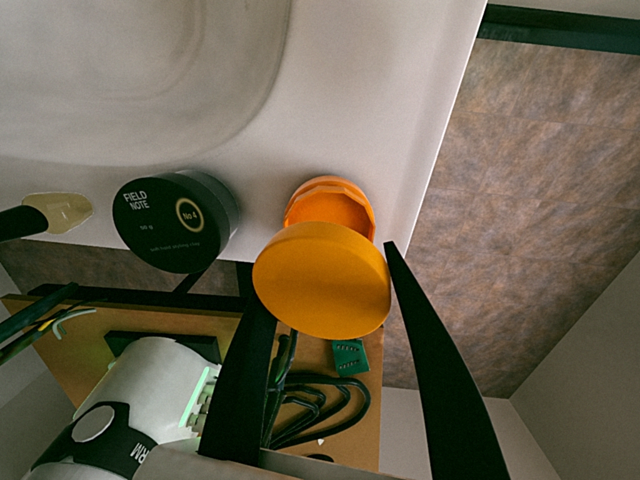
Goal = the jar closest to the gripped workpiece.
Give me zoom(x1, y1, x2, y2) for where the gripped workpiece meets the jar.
zoom(210, 130, 460, 380)
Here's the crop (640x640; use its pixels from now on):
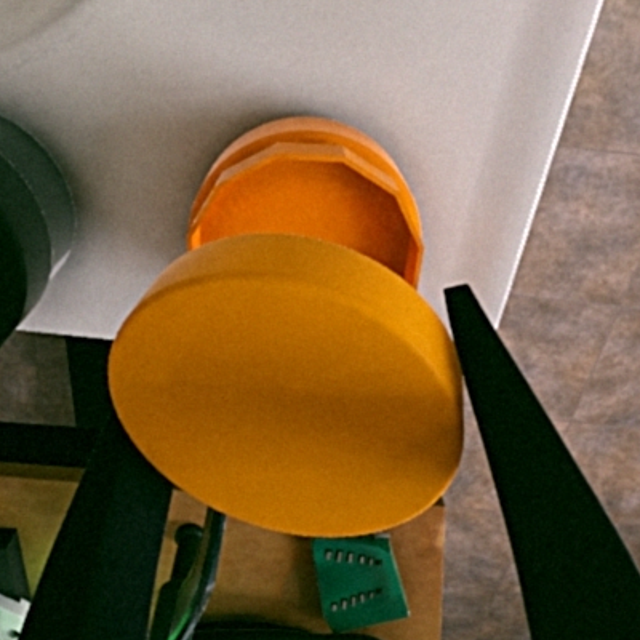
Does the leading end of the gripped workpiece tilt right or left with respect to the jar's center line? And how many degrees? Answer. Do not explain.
right, 12 degrees
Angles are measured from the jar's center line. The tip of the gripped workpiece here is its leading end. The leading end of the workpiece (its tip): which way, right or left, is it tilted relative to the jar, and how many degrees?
Right, 12°
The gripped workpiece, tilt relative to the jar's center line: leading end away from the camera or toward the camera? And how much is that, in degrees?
toward, 7 degrees
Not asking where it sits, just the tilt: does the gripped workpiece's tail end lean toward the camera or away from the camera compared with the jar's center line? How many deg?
away, 7 degrees
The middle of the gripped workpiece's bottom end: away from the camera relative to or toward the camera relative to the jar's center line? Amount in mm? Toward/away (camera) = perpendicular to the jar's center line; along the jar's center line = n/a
away, 7.7 mm
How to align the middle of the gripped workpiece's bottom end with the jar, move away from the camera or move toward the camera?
toward
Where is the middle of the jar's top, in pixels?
[303, 270]
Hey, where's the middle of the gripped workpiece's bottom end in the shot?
[291, 374]
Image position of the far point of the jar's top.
[300, 368]
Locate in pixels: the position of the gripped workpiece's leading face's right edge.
[460, 403]
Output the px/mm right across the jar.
3.6
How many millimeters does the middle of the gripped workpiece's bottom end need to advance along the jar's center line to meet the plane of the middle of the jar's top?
38.0 mm
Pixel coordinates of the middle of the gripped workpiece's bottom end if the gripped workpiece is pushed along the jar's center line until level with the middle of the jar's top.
[294, 294]
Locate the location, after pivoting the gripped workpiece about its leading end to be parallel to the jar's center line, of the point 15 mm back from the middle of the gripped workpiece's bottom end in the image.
[290, 418]
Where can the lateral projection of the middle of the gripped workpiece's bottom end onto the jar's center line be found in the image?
[302, 345]
